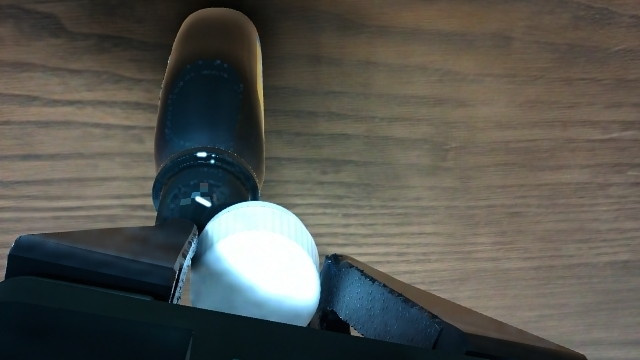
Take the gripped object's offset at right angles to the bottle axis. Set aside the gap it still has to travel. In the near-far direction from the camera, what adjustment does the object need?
Move it nearer the camera.
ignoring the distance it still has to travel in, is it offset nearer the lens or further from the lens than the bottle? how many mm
further from the lens, 0.7 mm
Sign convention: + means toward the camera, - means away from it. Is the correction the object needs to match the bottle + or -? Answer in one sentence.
The correction is +.
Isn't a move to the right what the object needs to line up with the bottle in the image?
No
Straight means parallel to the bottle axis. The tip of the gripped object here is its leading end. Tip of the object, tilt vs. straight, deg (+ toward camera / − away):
-14°
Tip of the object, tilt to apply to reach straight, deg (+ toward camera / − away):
14°
